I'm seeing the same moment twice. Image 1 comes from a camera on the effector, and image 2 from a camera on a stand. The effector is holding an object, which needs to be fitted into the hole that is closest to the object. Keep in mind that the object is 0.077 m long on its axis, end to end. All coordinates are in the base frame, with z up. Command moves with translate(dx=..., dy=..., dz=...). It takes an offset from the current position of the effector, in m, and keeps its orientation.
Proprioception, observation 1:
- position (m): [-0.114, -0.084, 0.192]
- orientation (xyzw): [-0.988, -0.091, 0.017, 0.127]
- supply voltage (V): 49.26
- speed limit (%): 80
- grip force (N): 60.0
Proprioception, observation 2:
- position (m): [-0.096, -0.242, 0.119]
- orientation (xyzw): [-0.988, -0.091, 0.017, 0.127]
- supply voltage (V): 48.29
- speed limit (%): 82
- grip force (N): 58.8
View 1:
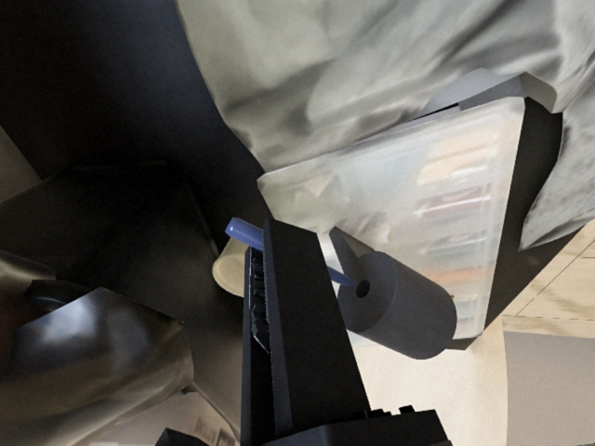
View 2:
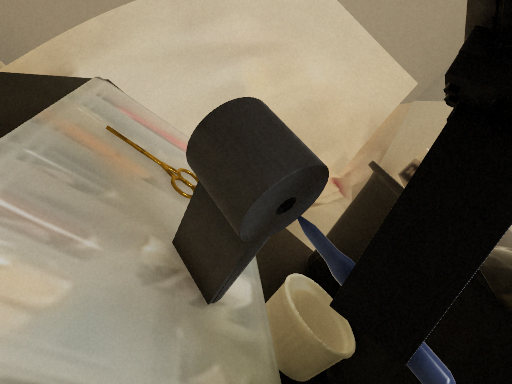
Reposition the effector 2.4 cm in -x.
translate(dx=-0.024, dy=0.000, dz=0.000)
